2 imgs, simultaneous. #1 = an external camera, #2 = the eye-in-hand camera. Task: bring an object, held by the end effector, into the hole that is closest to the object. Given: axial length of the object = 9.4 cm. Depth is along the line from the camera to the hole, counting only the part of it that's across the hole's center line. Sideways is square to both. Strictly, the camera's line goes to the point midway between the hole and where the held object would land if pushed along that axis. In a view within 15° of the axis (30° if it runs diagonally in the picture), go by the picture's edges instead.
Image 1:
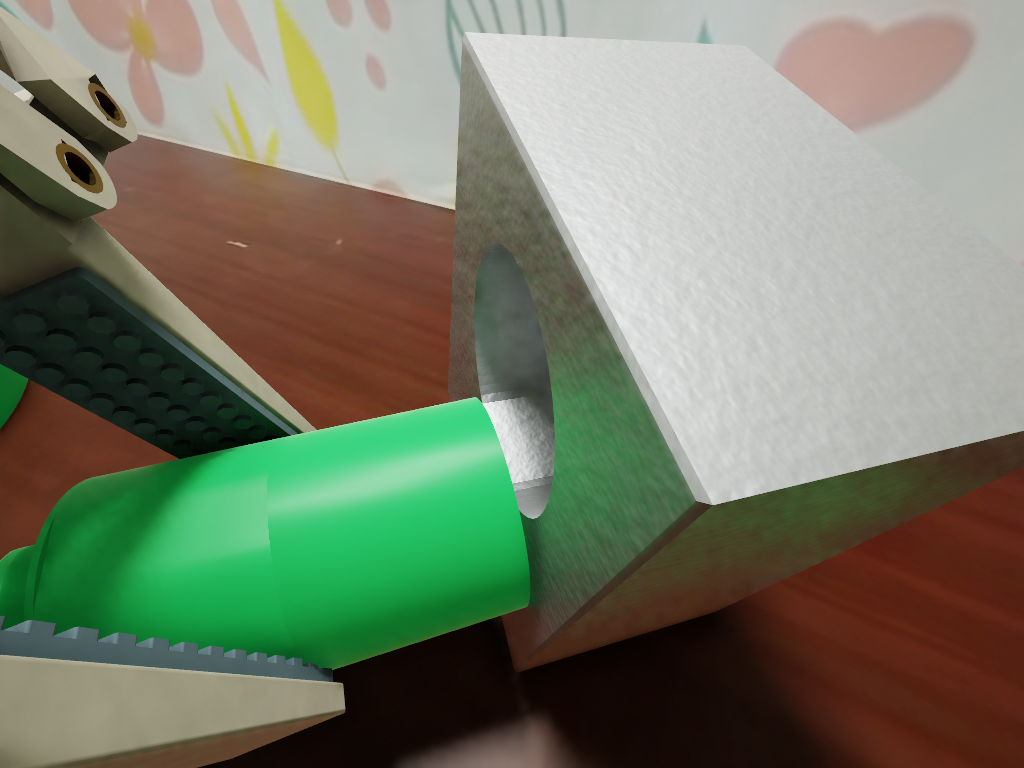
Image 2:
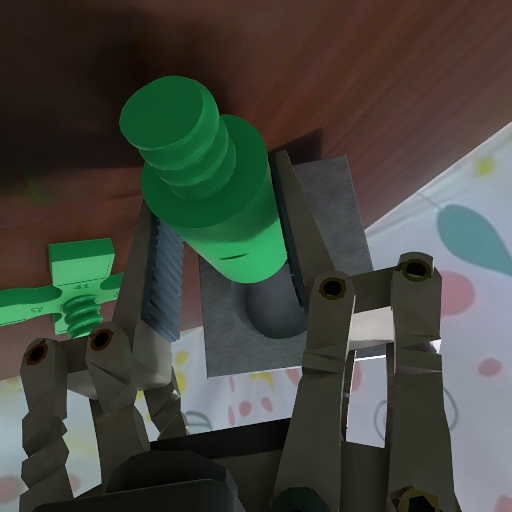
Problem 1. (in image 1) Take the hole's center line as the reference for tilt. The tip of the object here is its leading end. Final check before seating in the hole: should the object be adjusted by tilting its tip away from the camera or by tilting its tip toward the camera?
It should be adjusted by tilting its tip 2° away from the camera.

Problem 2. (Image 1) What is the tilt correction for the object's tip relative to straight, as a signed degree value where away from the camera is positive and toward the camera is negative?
+2°

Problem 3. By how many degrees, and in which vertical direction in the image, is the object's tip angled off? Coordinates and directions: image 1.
3° up

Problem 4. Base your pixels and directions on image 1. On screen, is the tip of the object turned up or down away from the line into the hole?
up

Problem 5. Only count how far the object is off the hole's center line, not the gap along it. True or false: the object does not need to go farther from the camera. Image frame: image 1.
True

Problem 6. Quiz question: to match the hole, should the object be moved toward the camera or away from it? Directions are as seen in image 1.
Toward it

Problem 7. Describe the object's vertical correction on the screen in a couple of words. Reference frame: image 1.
Move it up

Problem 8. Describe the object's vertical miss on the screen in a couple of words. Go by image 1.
Too far down
